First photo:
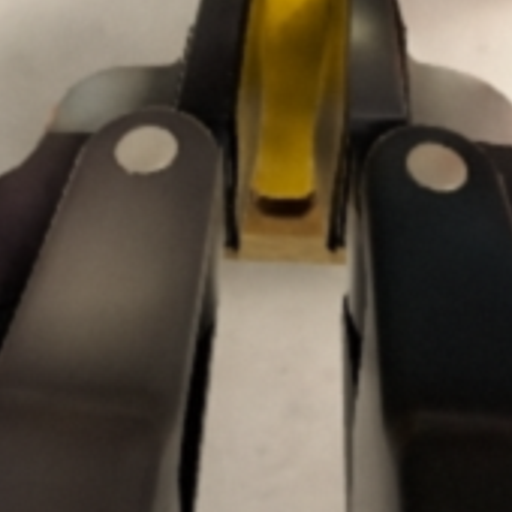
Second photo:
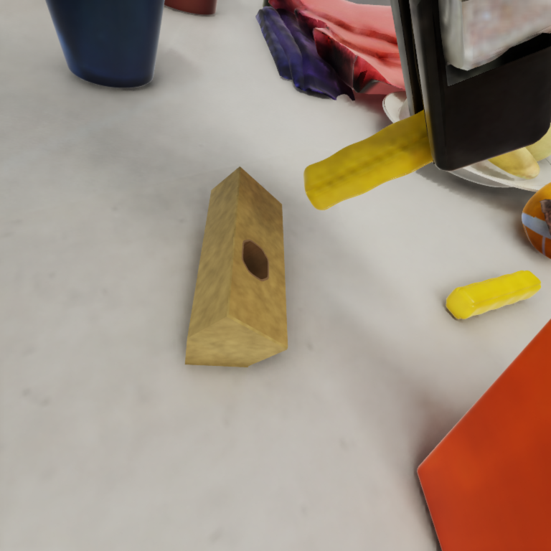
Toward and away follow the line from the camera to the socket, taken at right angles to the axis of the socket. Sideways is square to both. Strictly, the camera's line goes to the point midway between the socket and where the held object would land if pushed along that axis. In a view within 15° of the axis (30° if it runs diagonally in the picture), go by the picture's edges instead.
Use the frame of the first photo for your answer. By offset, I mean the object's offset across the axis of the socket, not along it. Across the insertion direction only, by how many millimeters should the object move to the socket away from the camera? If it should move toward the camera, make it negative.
+10 mm
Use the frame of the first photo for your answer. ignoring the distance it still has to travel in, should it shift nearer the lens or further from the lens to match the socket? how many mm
further from the lens, 10 mm
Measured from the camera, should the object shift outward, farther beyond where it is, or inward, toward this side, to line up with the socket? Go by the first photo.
Outward
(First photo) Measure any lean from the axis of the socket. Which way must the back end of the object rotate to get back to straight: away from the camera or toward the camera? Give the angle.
Toward the camera, 10.9°
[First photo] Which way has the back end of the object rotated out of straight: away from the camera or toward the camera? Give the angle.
Away from the camera, 10.9°
